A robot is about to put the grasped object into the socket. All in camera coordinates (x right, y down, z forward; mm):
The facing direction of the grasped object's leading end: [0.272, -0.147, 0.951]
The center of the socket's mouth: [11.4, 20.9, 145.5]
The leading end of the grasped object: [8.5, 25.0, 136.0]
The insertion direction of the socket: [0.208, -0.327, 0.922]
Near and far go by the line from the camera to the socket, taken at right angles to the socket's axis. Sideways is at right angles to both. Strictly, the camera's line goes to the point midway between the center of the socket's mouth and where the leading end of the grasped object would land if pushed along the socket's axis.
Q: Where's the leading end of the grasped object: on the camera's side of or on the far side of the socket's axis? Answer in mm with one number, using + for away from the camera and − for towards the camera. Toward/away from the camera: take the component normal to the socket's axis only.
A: +0.8

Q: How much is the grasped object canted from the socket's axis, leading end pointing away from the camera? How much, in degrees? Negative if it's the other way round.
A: +9

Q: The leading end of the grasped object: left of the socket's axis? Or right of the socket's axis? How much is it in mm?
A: Left, 0.5 mm

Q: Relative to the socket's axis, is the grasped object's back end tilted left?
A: Yes
